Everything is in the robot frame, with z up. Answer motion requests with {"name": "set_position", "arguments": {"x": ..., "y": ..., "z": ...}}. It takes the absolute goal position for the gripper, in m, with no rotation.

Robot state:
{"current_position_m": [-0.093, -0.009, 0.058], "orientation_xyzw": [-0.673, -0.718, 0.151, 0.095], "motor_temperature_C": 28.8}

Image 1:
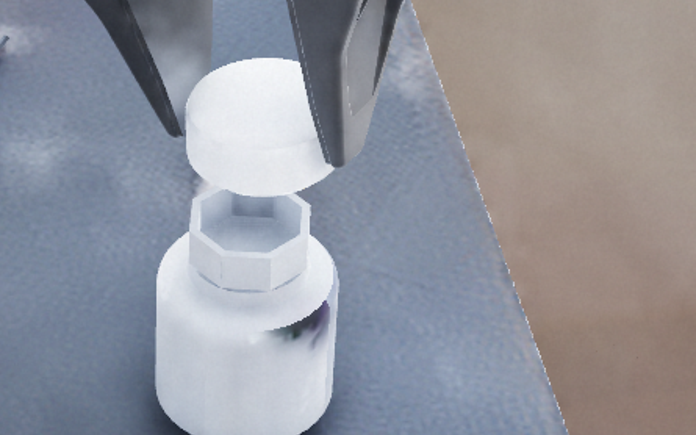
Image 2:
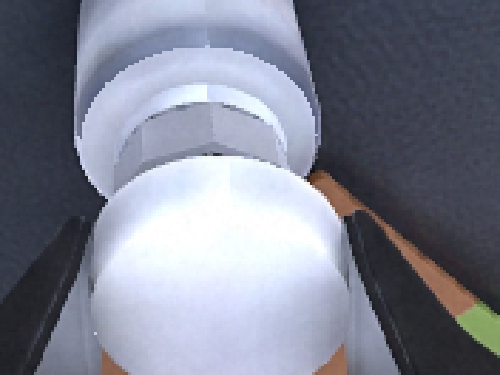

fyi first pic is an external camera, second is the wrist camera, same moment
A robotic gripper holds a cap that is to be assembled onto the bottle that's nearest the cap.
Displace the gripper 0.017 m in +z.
{"name": "set_position", "arguments": {"x": -0.093, "y": -0.009, "z": 0.075}}

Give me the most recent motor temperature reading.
28.8 C
